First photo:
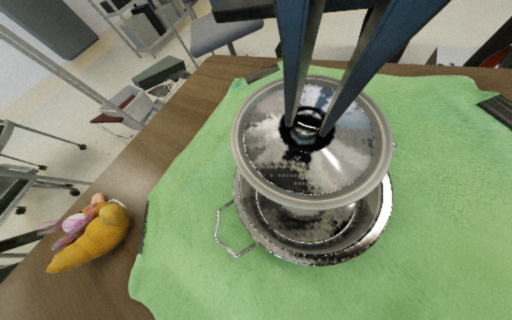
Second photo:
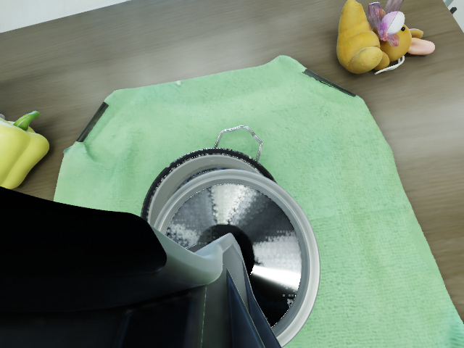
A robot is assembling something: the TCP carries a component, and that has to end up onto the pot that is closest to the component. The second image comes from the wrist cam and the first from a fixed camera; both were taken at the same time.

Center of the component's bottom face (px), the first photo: x=304, y=131
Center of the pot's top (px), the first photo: x=301, y=176
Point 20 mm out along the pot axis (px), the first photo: x=301, y=164
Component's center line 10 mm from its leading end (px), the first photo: x=307, y=122
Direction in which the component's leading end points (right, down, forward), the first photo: [0.12, 0.38, 0.92]
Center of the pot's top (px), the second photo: x=211, y=217
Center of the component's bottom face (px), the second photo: x=225, y=255
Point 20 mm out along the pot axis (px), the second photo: x=204, y=214
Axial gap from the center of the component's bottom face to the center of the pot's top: 16.2 mm
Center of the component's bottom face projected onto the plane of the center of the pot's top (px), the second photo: x=228, y=252
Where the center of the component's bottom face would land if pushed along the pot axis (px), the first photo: x=304, y=145
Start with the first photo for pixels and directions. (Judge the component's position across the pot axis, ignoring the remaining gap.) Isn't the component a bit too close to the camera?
No
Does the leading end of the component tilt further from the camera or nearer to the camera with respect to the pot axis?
Further
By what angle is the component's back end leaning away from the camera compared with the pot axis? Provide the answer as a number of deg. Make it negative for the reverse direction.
-4
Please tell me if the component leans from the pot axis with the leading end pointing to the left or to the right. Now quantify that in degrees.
Left, 9 deg
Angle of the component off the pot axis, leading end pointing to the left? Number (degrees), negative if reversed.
9
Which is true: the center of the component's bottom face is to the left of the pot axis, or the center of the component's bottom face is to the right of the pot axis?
Right
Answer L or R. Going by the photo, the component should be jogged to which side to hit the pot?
L
